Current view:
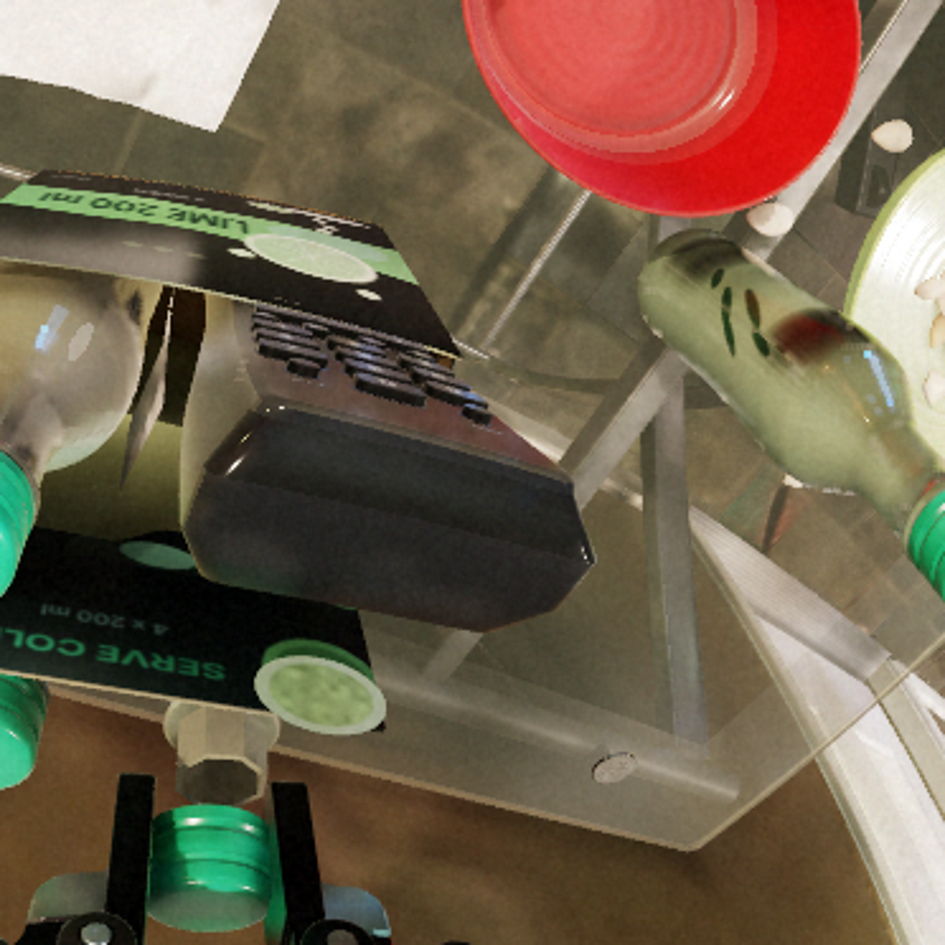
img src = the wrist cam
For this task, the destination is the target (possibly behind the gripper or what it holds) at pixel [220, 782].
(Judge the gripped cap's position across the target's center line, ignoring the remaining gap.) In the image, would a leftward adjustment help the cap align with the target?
No

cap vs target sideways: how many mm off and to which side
2 mm, left

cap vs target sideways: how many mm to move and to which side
2 mm, right

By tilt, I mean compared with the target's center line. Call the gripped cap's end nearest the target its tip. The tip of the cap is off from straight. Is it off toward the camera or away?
toward

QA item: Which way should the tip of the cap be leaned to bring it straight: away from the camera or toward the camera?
The tip should be leaned 4.7° away from the camera.

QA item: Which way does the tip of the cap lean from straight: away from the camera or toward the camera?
The tip leans 4.7° toward the camera.
